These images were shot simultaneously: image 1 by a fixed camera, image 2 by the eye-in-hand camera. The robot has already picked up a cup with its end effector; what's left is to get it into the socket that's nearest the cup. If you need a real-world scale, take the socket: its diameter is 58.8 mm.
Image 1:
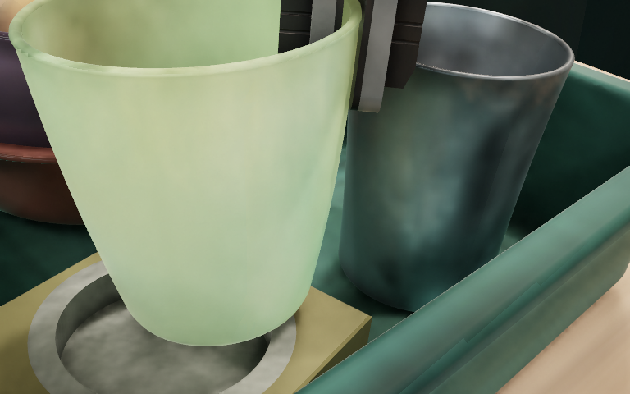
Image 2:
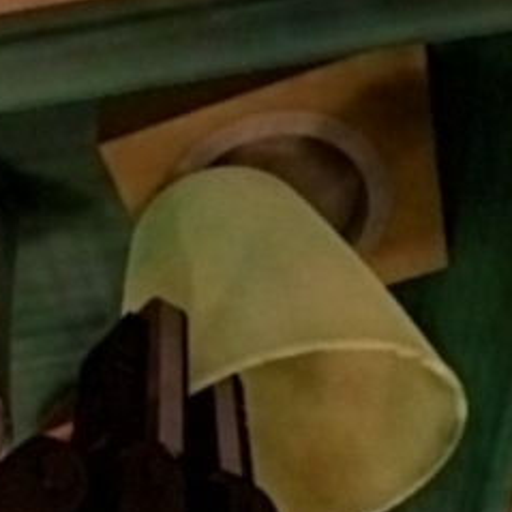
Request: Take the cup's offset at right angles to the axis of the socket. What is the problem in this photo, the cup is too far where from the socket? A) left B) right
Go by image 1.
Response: B
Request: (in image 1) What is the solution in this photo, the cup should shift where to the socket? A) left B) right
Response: A
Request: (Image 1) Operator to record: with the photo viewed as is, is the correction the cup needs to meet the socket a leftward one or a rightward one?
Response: Leftward
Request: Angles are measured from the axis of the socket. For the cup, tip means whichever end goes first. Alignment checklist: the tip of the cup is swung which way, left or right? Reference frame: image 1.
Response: right
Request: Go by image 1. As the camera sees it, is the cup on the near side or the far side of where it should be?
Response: the far side
